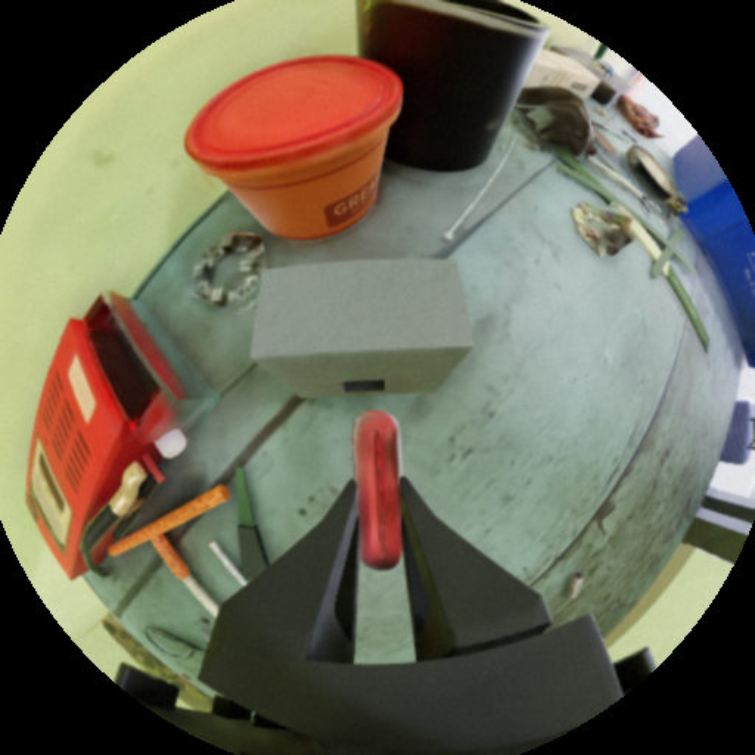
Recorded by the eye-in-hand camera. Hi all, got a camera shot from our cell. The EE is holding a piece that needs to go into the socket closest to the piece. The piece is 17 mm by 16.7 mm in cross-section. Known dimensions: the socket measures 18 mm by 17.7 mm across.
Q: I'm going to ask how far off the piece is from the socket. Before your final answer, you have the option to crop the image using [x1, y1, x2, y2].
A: [260, 330, 500, 570]
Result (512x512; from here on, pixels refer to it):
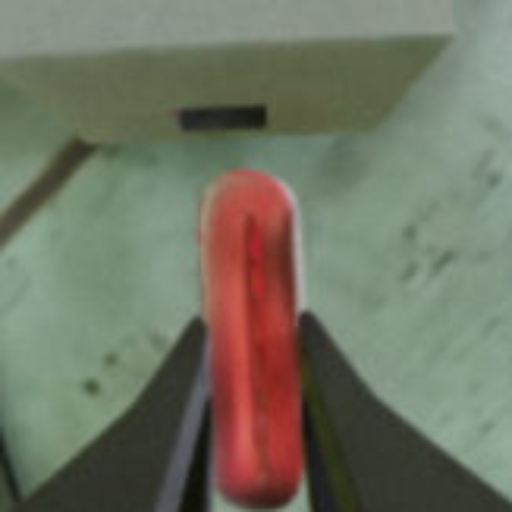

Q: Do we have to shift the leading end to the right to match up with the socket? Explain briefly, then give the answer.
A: Leading end at [249, 172], socket at [222, 119]
Gap along the axis ≈ 10.1 mm
Pushed straight in, it lands at [247, 120]
Its miss has a component of 25.0 px to the right
Scale that way ≈ 5.23 px/mm
Offset = 25.0 / 5.23 = 4.8 mm
Answer: no

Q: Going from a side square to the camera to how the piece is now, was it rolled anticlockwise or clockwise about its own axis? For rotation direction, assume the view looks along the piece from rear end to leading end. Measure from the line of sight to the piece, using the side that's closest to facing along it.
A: anticlockwise

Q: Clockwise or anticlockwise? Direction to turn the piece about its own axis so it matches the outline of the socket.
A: clockwise

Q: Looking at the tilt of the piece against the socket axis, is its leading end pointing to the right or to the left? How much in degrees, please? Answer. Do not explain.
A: 0 deg
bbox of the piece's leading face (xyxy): [214, 168, 280, 176]
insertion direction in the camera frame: [-0.05, -0.96, 0.27]
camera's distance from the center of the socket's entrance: 11.2 cm
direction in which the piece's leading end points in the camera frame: [-0.04, -0.98, 0.19]
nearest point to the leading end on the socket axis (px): [224, 172]
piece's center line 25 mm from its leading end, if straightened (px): [256, 305]
